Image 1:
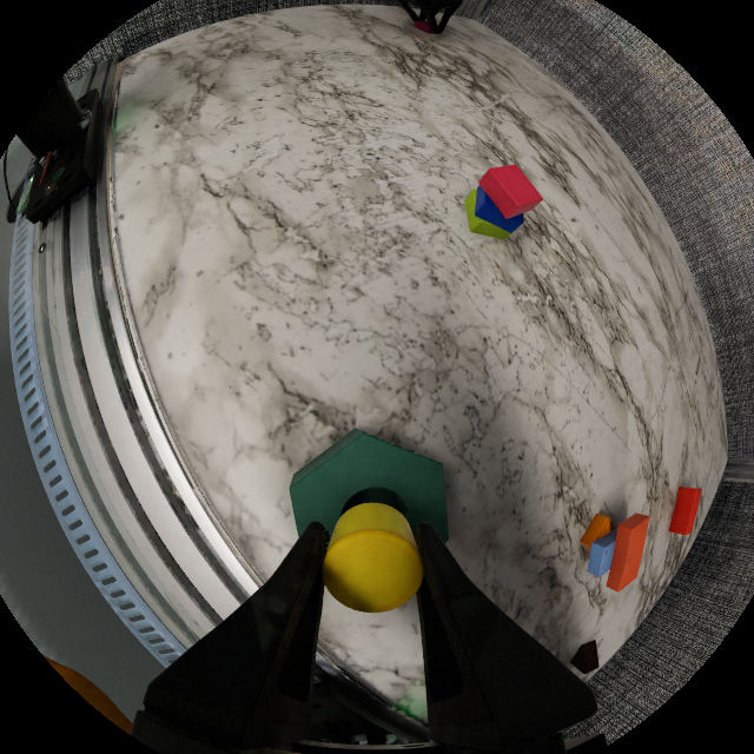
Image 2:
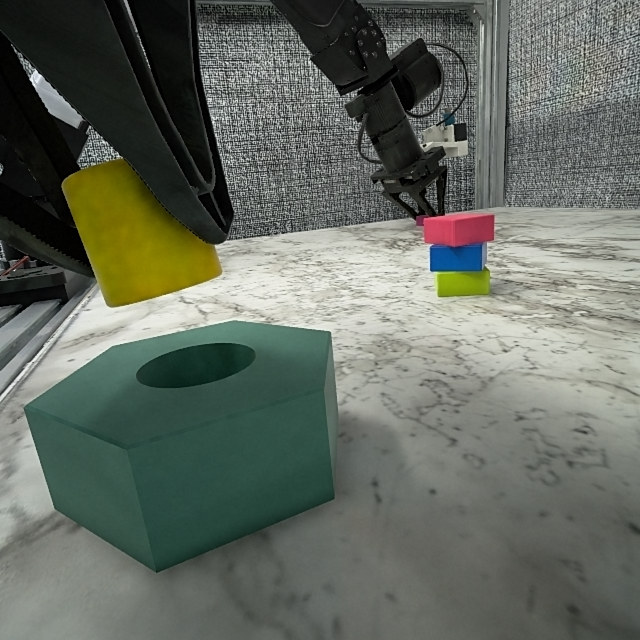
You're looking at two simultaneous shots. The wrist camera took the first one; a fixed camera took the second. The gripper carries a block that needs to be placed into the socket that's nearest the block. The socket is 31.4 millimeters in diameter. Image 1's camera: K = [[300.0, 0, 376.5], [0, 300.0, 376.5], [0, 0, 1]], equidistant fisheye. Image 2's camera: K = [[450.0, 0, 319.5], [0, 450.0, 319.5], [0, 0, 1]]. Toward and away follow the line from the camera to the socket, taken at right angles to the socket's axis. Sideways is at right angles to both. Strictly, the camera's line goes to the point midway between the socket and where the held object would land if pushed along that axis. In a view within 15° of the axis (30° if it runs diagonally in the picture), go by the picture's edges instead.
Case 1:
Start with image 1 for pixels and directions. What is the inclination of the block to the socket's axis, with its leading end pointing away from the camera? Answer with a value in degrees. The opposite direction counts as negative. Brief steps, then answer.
Leading end at [372, 537]
30 mm back along its center line: [372, 574]
If it were straight, that would be at [391, 576]
The difference has a component of 8.5 px nearer to the camera
At about 2.68 px/mm, that's 8.5 / 2.68 = 3.2 mm
Its back end leans asin(3.2 / 30) = 6° that way, so its leading end points further from the camera
Final answer: +6
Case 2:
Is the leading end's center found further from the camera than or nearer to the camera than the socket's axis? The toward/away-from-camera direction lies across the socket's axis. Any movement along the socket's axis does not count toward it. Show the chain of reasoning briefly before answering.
Image 1: leading end at [372, 537], socket at [374, 519]
Image 2: leading end at [167, 290], socket at [197, 362]
Let g be the gap along the axis, d the offset away from image 1's camera, and s the offset to the right in image 1
s ≈ -4.3 mm
In image 1 it looks 5.9 mm out along the axis: 0.4 g + 0.91 d + 0.03 s = 5.9
In image 2 it looks 19.9 mm out along the axis: 0.94 g - 0.33 d - 0.03 s = 19.9
Solving: g = 20.2 mm, d = -2.3 mm
Final answer: nearer
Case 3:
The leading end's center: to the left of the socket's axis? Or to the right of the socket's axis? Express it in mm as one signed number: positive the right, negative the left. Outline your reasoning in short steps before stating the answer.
Leading end at [372, 537], socket at [374, 519]
Gap along the axis ≈ 20.1 mm
Pushed straight in, it lands at [364, 519]
Its miss has a component of 9.5 px to the left
Scale that way ≈ 2.21 px/mm
Offset = 9.5 / 2.21 = 4.3 mm
Final answer: -4.3
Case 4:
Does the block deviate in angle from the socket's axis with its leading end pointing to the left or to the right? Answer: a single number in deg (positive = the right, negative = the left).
+9
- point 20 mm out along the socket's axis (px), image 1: [384, 537]
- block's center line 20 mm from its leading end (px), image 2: [141, 214]
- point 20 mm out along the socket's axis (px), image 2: [184, 290]
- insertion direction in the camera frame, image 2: [0.09, 0.95, 0.28]
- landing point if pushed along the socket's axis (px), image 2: [181, 362]
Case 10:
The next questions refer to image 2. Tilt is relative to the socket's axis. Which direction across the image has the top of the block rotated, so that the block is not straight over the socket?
Left
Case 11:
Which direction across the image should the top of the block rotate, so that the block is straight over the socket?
Right
